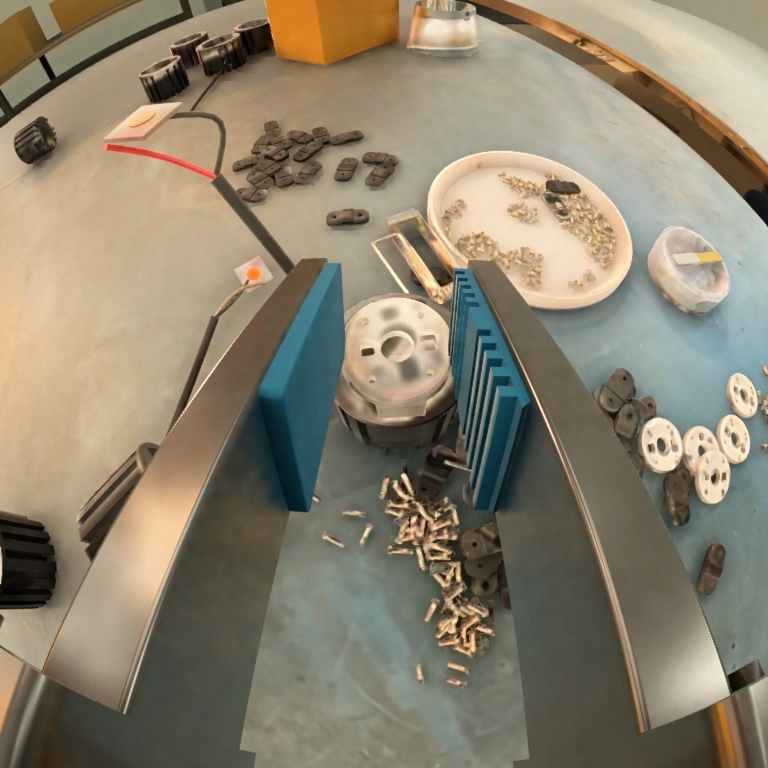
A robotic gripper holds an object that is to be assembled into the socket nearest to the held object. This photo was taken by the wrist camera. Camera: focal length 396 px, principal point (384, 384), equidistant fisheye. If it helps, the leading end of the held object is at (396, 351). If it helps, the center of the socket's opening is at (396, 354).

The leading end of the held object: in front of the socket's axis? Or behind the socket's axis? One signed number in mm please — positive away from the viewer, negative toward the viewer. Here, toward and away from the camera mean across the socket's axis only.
-17.2
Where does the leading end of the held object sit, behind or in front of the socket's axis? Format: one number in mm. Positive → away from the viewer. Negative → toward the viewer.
-17.2
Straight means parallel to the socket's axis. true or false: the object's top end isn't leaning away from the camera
true
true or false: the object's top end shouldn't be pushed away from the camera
false
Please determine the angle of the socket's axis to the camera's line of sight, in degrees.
27
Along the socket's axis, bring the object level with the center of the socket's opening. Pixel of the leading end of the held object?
(397, 403)
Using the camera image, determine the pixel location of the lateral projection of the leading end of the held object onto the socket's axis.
(395, 290)
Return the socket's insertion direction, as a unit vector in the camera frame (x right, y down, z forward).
[0.04, 0.38, 0.92]
